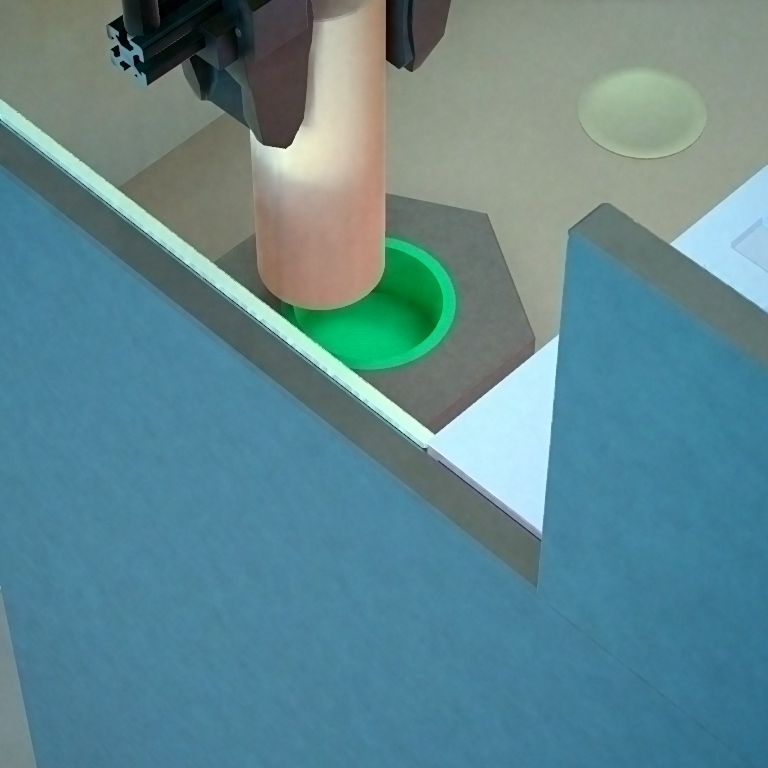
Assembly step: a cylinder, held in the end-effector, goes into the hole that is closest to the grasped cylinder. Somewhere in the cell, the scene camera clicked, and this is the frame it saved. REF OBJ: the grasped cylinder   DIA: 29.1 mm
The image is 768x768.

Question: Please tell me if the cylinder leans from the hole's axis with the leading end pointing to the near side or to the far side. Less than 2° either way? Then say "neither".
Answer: neither

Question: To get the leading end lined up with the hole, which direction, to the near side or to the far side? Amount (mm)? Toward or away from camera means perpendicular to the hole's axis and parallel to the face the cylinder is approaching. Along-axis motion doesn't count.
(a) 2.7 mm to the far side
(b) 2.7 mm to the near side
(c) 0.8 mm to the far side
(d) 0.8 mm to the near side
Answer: d

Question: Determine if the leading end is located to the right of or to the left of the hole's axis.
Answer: Left

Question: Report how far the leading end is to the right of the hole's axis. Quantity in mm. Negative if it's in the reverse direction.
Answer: -10.7

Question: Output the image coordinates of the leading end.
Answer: [321, 261]

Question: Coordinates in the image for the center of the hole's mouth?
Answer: [368, 301]

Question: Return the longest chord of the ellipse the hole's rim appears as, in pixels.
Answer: 150 px

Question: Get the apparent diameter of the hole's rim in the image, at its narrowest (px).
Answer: 114 px

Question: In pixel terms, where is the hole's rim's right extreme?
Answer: [443, 300]

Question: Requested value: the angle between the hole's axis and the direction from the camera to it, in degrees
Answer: 40°

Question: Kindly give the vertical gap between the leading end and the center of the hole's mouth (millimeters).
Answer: 13.5 mm

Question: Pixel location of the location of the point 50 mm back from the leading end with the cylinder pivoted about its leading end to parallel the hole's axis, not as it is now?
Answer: [317, 106]

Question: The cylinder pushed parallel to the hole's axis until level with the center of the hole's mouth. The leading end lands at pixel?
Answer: [322, 299]
